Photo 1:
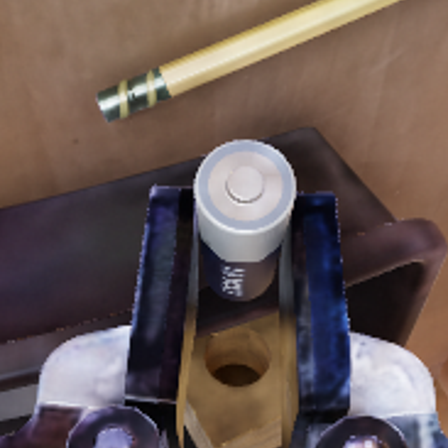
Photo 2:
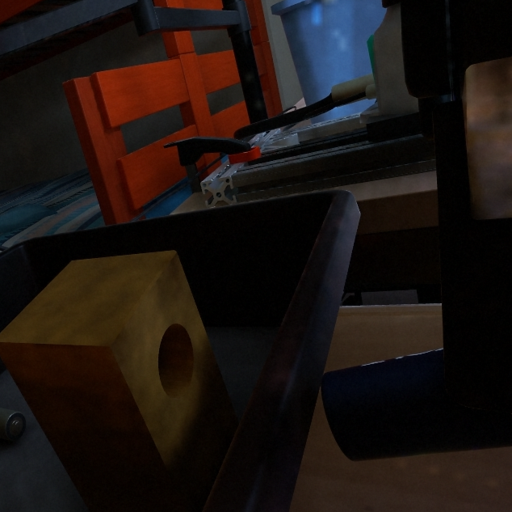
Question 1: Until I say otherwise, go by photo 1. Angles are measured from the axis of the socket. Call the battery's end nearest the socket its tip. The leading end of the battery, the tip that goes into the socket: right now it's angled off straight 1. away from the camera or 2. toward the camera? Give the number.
1

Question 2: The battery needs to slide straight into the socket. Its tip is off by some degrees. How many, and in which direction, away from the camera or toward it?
16 degrees, away from the camera.

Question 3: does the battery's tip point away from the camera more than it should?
yes

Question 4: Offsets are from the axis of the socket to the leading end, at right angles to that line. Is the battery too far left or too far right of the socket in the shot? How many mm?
Left, 0.8 mm

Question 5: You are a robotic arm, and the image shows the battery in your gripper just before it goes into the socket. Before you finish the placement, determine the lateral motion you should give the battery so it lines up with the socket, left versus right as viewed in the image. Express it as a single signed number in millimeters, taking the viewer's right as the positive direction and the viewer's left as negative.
+0.8 mm

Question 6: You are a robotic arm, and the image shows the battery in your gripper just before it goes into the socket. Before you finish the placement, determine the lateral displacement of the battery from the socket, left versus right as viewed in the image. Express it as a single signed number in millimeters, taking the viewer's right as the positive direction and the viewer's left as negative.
-0.8 mm

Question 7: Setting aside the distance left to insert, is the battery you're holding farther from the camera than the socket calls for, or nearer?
Farther

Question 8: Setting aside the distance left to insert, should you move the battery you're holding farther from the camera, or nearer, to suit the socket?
Nearer
